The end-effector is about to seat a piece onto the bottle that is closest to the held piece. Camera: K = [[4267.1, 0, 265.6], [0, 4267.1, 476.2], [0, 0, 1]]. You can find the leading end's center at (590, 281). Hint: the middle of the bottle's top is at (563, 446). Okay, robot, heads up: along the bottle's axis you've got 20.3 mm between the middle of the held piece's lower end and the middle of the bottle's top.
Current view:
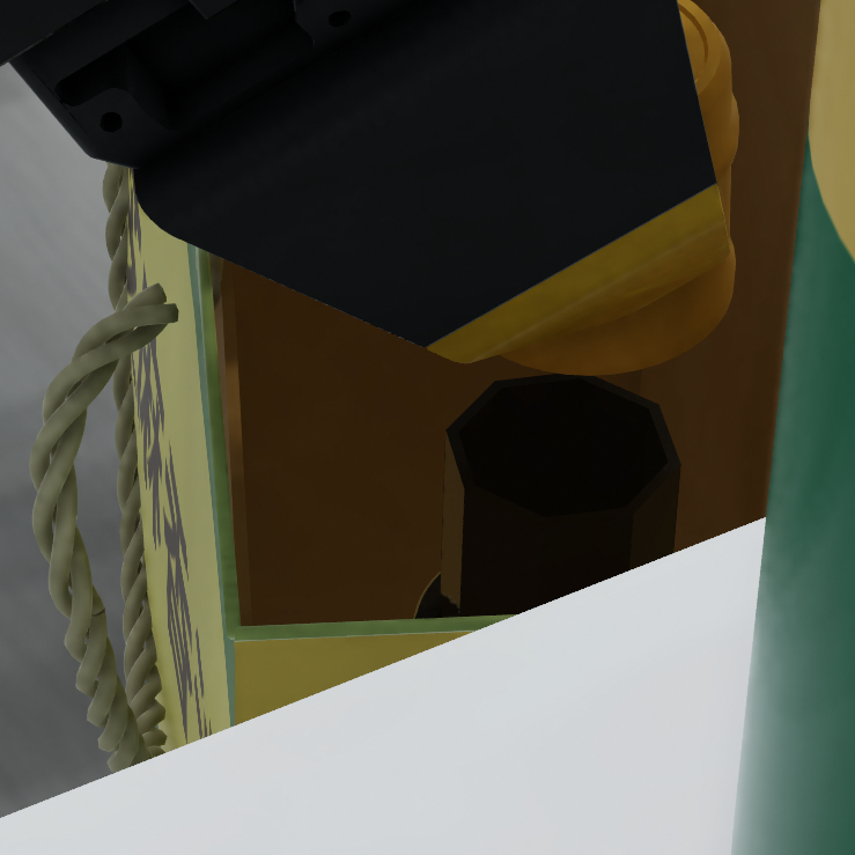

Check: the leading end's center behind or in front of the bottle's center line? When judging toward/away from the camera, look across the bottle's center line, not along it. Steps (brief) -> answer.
Leading end at (590, 281), bottle at (563, 446)
Gap along the axis ≈ 20.3 mm
Pushed straight on, it lands at (582, 410)
Its miss has a component of 36.8 px away from the viewer
Scale that way ≈ 5.5 px/mm
Offset = 36.8 / 5.5 = 6.7 mm
Answer: Behind
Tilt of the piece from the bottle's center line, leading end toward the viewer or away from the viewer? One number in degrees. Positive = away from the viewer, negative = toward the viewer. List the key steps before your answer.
Leading end at (590, 281)
10 mm back along its center line: (589, 215)
If it were straight, that would be at (594, 215)
The difference has a component of 0.6 px toward the viewer
At about 5.38 px/mm, that's 0.6 / 5.38 = 0.1 mm
Its rear end leans asin(0.1 / 10) = 1° that way, so its leading end points away from the viewer
Answer: 1
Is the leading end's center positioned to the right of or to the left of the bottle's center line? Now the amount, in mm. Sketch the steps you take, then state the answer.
Leading end at (590, 281), bottle at (563, 446)
Gap along the axis ≈ 20.3 mm
Pushed straight on, it lands at (582, 410)
Its miss has a component of 16.6 px to the right
Scale that way ≈ 8.33 px/mm
Offset = 16.6 / 8.33 = 2.0 mm
Answer: 2.0 mm right
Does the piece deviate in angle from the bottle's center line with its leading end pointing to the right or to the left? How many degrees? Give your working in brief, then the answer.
Leading end at (590, 281)
10 mm back along its center line: (589, 215)
If it were straight, that would be at (594, 215)
The difference has a component of 4.8 px to the left
At about 8.63 px/mm, that's 4.8 / 8.63 = 0.6 mm
Its rear end leans asin(0.6 / 10) = 3° that way, so its leading end points to the right
Answer: 3 degrees right
